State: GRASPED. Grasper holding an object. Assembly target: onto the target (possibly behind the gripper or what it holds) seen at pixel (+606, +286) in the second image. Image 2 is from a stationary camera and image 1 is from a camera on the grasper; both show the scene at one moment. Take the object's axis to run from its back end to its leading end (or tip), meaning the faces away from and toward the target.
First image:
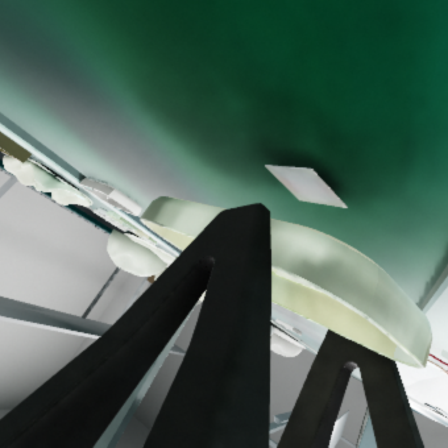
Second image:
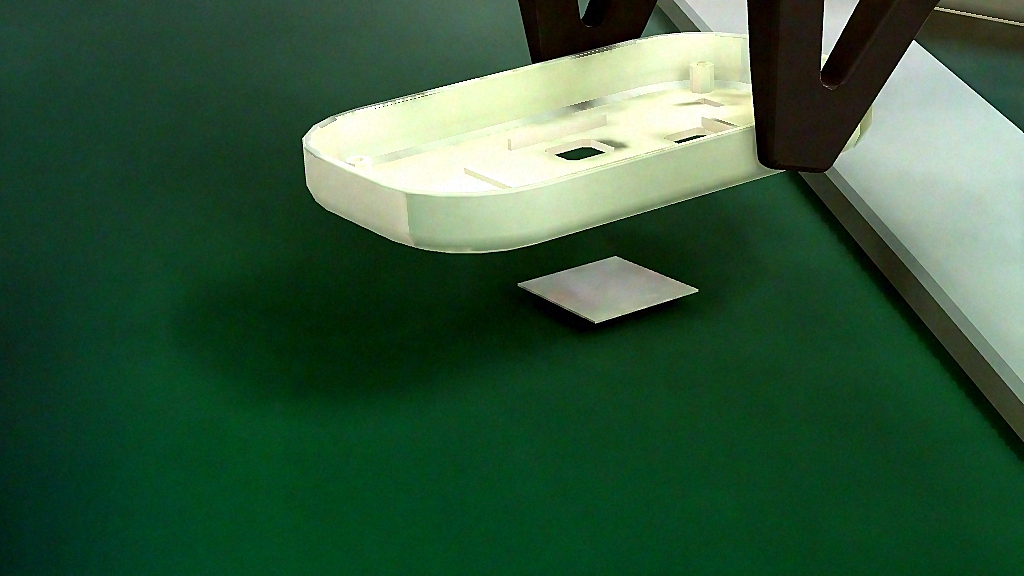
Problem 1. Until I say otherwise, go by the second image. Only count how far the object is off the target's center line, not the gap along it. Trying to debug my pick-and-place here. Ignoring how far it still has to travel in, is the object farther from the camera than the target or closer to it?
Closer
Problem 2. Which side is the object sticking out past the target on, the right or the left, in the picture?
left
